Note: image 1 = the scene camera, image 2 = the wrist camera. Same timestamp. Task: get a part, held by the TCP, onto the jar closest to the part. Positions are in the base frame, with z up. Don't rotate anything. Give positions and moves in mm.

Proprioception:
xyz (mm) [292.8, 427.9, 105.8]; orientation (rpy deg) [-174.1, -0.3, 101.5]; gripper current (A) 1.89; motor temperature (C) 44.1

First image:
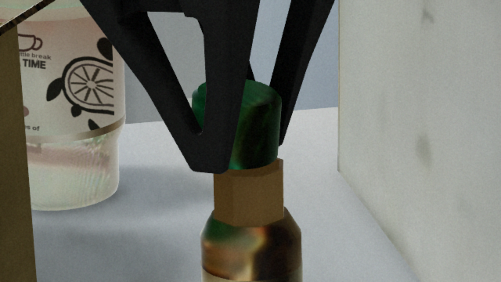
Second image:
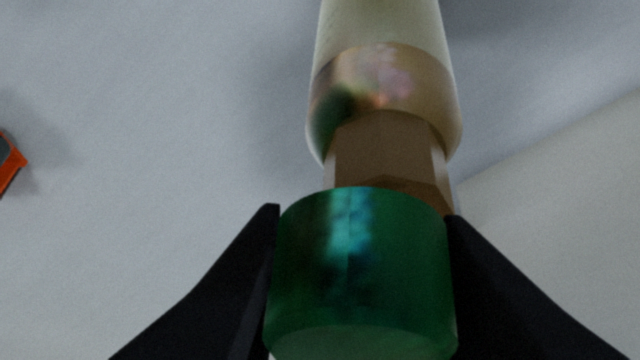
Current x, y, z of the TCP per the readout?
[292.8, 427.9, 105.8]

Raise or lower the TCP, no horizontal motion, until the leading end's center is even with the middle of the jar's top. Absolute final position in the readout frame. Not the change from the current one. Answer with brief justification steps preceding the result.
Now at [292.8, 427.9, 105.8]
Move by [0.0, 0.0, -6.1]
x: 292.8 + 0.0 = 292.8
y: 427.9 + 0.0 = 427.9
z: 105.8 - 6.1 = 99.7
Answer: [292.8, 427.9, 99.7]
